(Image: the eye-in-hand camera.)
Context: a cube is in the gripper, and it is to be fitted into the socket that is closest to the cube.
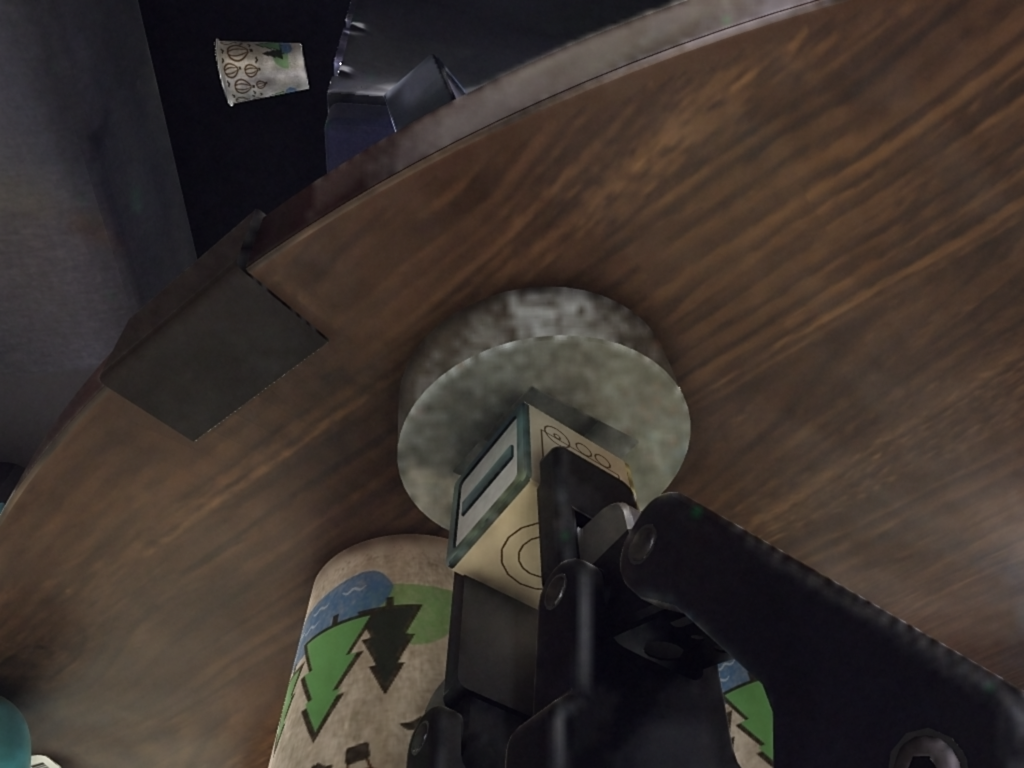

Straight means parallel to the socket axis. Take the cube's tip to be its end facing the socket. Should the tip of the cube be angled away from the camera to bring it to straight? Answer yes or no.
no

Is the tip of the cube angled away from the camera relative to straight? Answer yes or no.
yes

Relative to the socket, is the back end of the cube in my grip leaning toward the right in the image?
No
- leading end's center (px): [540, 473]
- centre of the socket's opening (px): [546, 456]
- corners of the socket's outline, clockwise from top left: [530, 385], [640, 441], [559, 516], [451, 471]
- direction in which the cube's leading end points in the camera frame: [0.00, -0.49, 0.87]
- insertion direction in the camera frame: [-0.10, -0.63, 0.77]
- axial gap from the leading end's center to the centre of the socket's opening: 5.5 mm
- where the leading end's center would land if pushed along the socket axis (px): [537, 456]
